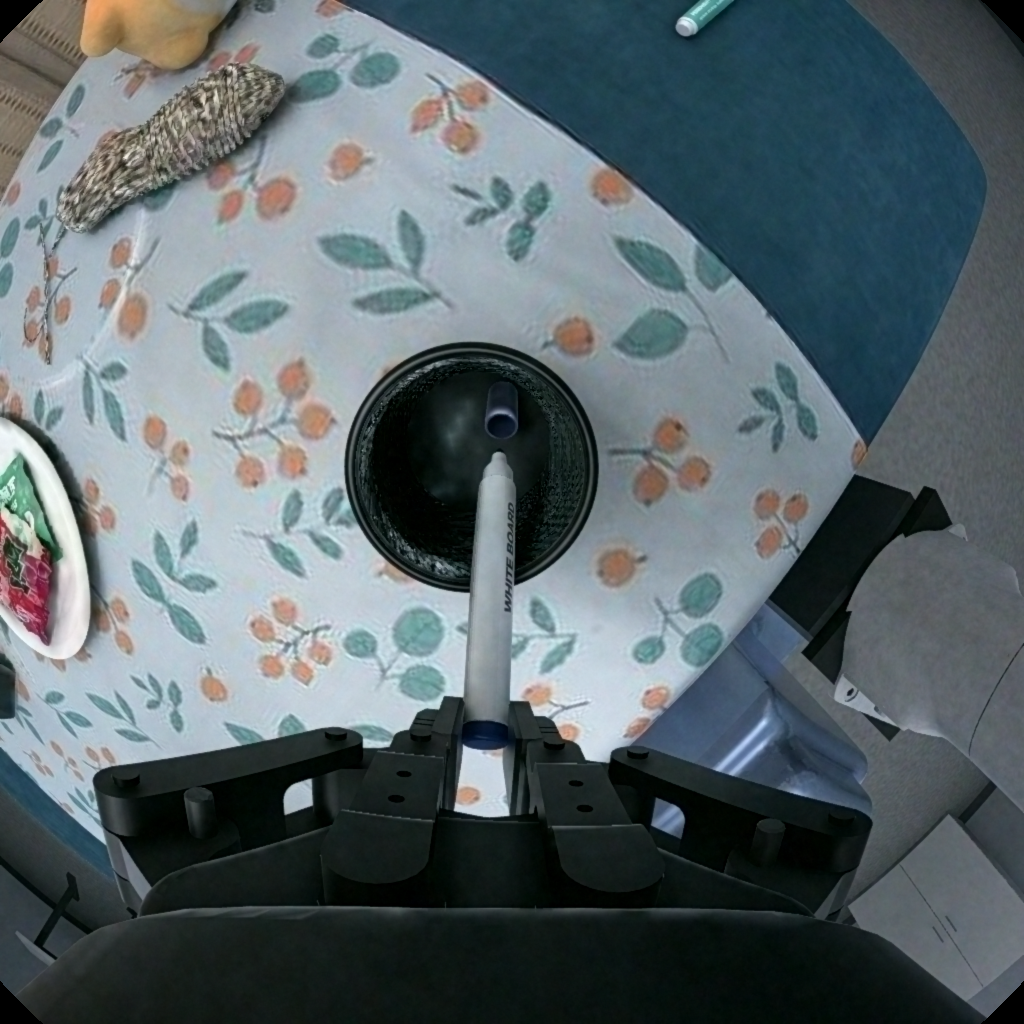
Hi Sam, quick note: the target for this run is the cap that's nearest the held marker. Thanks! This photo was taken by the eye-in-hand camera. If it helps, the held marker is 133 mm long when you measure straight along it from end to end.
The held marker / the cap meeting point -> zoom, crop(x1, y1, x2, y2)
crop(460, 380, 580, 500)
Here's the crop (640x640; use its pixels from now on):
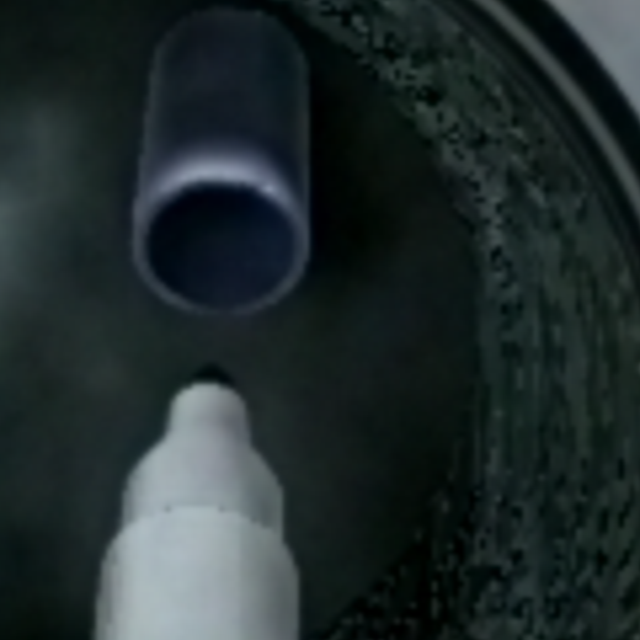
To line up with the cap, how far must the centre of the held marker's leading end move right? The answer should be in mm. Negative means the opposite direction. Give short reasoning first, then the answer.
Leading end at (211, 369), cap at (220, 248)
Gap along the axis ≈ 15.2 mm
Pushed straight in, it lands at (216, 263)
Its miss has a component of 3.2 px left
Scale that way ≈ 11.1 px/mm
Offset = 3.2 / 11.1 = 0.3 mm
Answer: 0.3
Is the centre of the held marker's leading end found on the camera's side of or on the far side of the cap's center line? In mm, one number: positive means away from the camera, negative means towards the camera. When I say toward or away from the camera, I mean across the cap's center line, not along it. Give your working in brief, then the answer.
Leading end at (211, 369), cap at (220, 248)
Gap along the axis ≈ 15.2 mm
Pushed straight in, it lands at (216, 263)
Its miss has a component of 15.6 px away from the camera
Scale that way ≈ 8.85 px/mm
Offset = 15.6 / 8.85 = 1.8 mm
Answer: 1.8
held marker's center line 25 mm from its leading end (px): (199, 568)
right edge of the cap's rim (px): (296, 252)
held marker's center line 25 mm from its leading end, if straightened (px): (200, 570)
